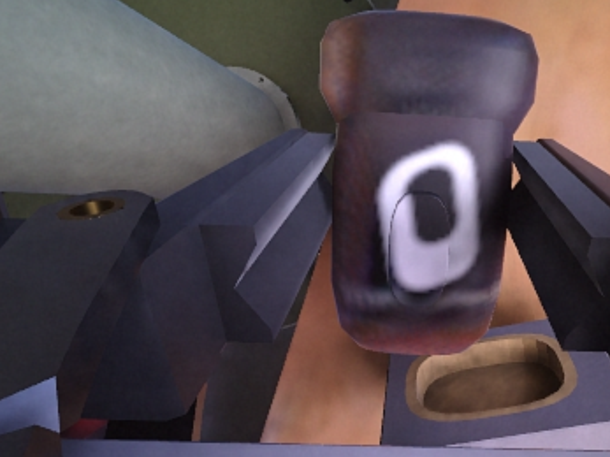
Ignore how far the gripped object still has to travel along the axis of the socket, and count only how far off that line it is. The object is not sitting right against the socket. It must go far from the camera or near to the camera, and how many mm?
Near to the camera, by 3.3 mm.
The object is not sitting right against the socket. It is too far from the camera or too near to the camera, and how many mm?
Too far from the camera, by 3.3 mm.
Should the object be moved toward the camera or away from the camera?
toward the camera
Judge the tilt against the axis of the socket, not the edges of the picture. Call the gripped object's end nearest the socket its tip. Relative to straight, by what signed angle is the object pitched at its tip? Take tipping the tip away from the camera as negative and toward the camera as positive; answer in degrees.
+9.3°
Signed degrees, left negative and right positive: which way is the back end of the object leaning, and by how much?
+16.3°
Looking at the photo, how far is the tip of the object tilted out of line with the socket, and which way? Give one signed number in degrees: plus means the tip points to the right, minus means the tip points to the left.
-16.3°
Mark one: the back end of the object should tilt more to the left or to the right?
left
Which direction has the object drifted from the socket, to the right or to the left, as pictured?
It has drifted to the left.
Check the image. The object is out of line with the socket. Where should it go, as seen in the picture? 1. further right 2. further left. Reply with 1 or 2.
1
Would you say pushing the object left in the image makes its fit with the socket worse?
Yes
